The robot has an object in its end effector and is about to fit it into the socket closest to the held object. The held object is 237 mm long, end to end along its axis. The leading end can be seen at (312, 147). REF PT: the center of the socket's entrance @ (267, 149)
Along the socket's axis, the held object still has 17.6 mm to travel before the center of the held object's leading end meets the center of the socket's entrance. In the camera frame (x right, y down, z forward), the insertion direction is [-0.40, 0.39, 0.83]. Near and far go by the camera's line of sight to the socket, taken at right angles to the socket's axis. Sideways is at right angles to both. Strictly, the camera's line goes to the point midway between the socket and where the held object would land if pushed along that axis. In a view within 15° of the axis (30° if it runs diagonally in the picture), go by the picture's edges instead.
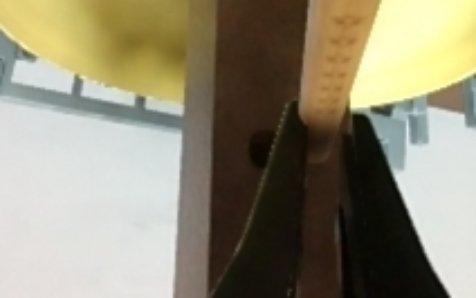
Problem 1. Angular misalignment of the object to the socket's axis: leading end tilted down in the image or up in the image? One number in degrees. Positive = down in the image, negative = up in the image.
+11
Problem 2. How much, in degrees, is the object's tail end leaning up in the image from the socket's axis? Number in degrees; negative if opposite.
+11
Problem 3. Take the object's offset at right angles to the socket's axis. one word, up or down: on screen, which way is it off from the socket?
down
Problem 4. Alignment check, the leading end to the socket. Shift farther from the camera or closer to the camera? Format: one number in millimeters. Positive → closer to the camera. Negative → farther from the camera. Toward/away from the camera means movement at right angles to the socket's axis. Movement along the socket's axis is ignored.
+1
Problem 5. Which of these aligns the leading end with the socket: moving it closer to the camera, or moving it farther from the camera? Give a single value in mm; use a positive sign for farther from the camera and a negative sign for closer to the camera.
-1
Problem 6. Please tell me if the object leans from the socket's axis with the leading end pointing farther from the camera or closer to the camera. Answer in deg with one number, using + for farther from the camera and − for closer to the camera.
+18
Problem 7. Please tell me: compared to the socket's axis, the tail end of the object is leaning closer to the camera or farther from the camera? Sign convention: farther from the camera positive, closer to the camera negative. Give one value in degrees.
-18
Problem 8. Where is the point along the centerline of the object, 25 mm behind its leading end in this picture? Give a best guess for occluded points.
(319, 114)
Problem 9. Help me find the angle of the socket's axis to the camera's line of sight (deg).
24
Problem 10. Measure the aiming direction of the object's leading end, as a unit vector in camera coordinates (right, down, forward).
[-0.06, 0.42, 0.91]
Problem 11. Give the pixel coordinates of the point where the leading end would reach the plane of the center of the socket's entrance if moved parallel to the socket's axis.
(282, 164)
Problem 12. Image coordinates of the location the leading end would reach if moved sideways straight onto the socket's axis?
(295, 130)
